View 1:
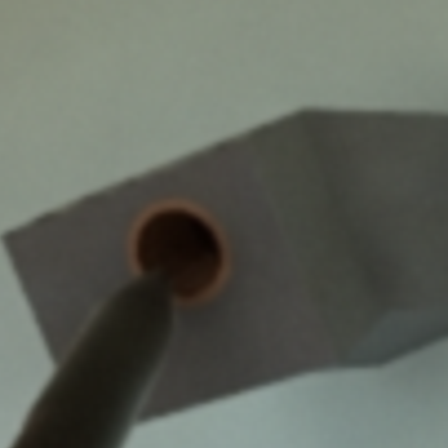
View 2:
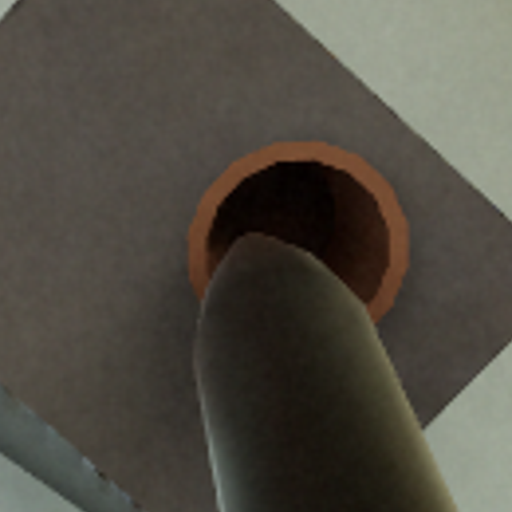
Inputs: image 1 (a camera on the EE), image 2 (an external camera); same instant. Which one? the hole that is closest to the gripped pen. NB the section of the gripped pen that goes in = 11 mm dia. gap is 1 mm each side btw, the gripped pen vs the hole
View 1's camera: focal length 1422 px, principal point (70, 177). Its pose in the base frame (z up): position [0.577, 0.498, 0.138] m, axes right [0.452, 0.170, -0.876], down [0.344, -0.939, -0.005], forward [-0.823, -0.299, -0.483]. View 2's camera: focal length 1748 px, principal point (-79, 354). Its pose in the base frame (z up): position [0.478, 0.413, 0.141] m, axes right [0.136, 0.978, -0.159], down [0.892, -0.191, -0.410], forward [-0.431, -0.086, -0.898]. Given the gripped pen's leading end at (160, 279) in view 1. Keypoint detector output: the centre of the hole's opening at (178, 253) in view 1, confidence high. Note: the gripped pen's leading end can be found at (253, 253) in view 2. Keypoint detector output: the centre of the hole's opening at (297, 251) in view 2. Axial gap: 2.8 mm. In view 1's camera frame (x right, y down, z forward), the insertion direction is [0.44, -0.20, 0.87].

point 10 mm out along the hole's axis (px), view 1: (150, 271)
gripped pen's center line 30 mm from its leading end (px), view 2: (313, 437)
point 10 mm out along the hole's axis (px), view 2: (321, 271)
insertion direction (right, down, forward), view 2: [0.05, -0.19, 0.98]
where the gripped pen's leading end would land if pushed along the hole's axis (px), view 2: (248, 248)
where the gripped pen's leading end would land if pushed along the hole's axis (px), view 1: (167, 274)
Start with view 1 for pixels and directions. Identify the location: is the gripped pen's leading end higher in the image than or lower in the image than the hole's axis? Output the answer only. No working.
lower
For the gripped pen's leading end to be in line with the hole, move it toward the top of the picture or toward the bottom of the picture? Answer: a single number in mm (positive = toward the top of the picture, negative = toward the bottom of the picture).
3
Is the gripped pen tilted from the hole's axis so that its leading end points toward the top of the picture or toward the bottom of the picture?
up
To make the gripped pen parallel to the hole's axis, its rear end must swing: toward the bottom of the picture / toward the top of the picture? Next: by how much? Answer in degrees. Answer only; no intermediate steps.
up, 5°
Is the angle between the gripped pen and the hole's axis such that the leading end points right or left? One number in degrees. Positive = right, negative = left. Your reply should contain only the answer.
-11
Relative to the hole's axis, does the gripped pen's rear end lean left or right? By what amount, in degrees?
right, 11°
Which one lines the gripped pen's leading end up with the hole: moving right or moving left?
right
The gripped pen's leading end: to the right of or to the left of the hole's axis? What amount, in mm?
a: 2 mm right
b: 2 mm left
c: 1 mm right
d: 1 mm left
b
